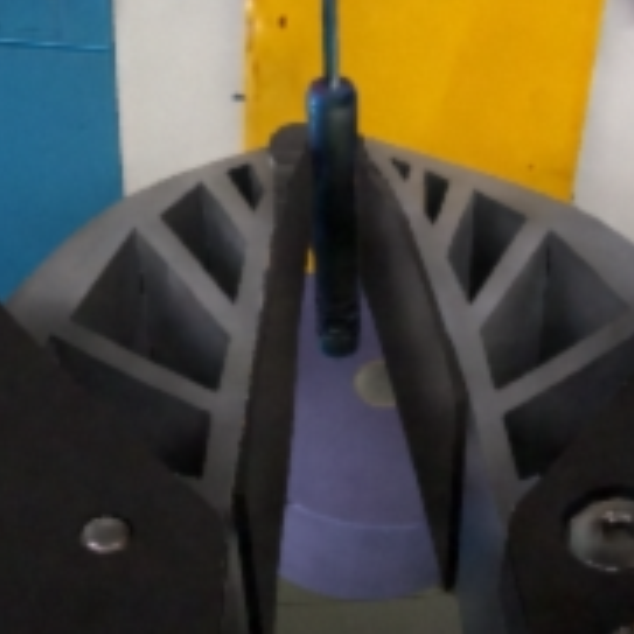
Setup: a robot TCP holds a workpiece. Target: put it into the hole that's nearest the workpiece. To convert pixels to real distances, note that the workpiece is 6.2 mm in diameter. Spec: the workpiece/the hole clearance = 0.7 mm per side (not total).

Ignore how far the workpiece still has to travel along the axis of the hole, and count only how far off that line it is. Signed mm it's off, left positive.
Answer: 7.1 mm
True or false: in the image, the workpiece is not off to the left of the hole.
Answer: False
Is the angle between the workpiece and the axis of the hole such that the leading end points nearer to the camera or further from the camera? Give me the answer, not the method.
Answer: nearer
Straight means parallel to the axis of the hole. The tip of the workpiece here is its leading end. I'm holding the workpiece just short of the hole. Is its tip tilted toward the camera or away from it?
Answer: Toward the camera.
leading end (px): (338, 345)
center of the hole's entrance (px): (383, 382)
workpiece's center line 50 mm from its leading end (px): (330, 48)
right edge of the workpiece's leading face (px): (360, 346)
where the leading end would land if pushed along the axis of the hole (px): (335, 374)
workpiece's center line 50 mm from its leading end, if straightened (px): (362, 94)
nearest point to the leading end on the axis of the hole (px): (388, 354)
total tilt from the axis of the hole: 11 degrees
